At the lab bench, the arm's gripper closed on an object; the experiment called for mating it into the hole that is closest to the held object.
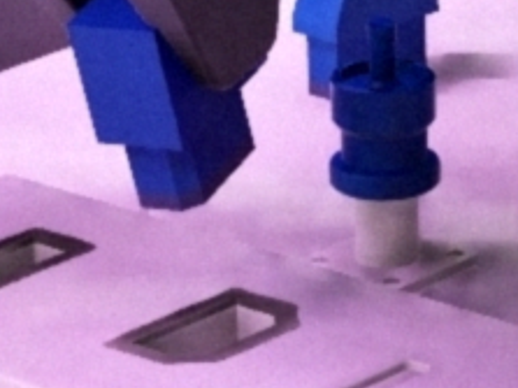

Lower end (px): (202, 173)
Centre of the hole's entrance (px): (213, 329)
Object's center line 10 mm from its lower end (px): (184, 102)
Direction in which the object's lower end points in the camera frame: [0.21, 0.82, 0.53]
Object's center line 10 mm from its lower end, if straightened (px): (198, 94)
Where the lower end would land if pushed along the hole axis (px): (209, 323)
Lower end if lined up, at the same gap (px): (206, 178)
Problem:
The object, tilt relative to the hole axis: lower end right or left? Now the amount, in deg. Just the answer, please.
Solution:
10 degrees right
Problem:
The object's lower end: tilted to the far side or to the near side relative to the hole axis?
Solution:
Far side
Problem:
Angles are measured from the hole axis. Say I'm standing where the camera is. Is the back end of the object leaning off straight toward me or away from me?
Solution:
Toward
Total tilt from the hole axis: 14 degrees
